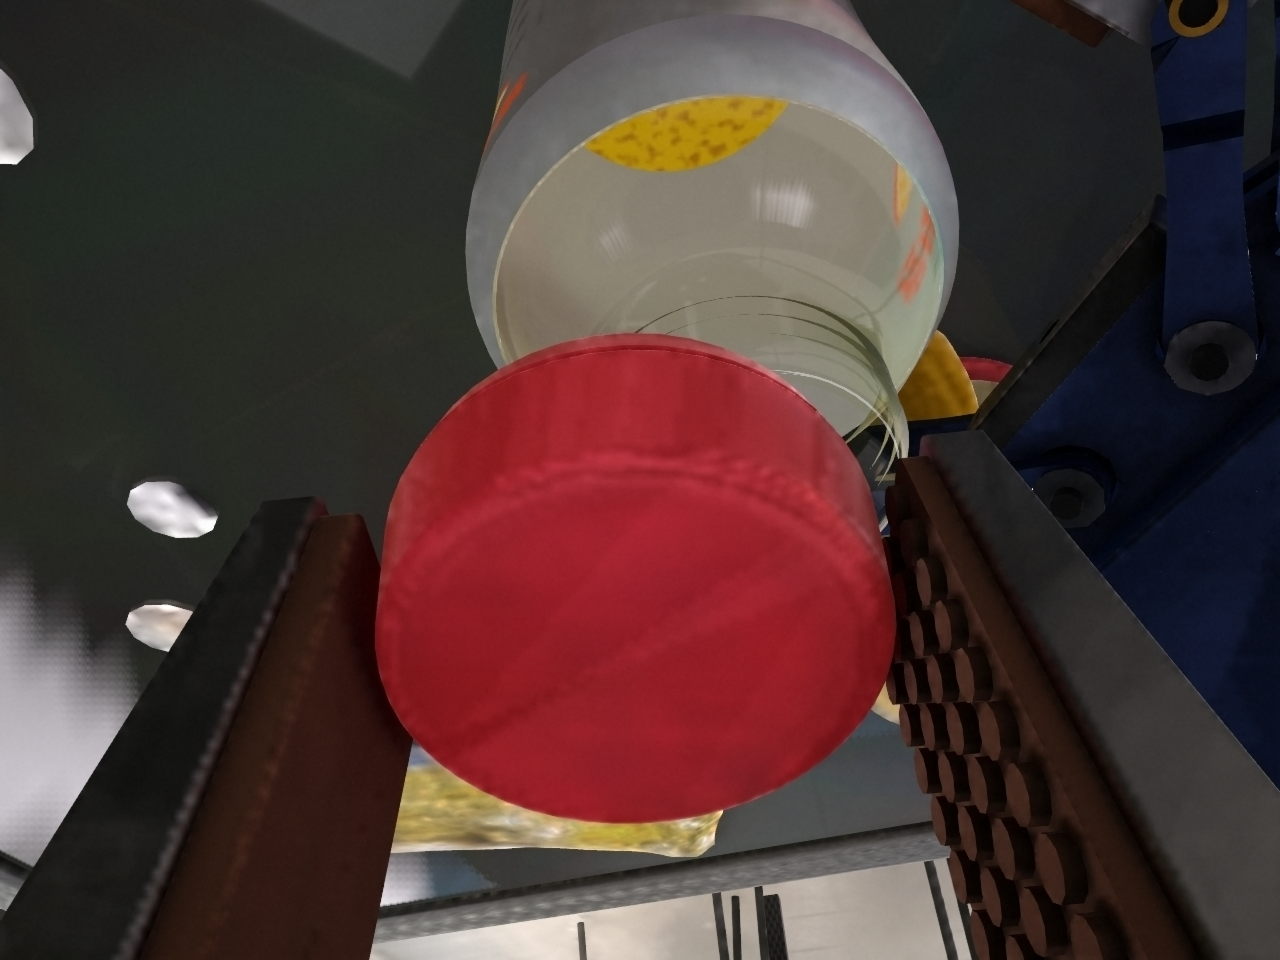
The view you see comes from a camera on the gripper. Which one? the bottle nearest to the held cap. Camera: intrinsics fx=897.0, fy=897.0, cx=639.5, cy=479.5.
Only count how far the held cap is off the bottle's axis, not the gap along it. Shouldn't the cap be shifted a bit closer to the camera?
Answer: No
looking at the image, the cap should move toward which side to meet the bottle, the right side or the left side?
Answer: the right side
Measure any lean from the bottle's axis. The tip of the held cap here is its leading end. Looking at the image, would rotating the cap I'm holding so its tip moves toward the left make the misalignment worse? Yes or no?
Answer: Yes
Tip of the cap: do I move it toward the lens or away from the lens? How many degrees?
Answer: Toward the lens, 10°
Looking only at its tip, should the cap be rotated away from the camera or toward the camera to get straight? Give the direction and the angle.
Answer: Toward the camera, 10°
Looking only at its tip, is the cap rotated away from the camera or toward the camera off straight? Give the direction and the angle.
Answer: Away from the camera, 10°
